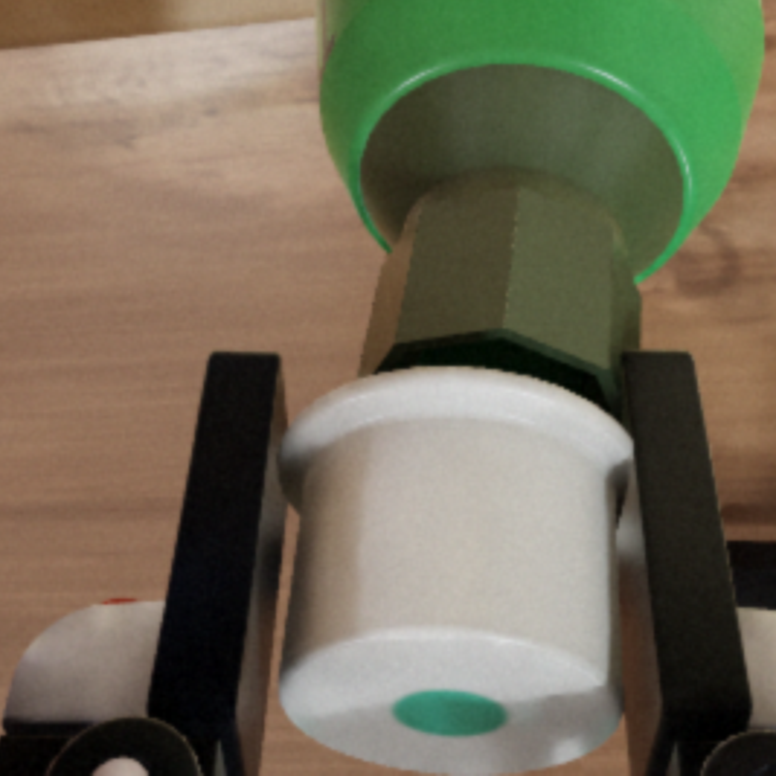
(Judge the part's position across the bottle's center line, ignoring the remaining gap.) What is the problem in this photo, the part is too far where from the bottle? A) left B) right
A
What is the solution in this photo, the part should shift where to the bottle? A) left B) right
B
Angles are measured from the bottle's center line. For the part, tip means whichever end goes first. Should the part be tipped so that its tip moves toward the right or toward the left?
Its tip should move toward the right.
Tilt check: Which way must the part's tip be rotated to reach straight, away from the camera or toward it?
The tip must be rotated 5° away from the camera.
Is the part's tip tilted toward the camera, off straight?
Yes.
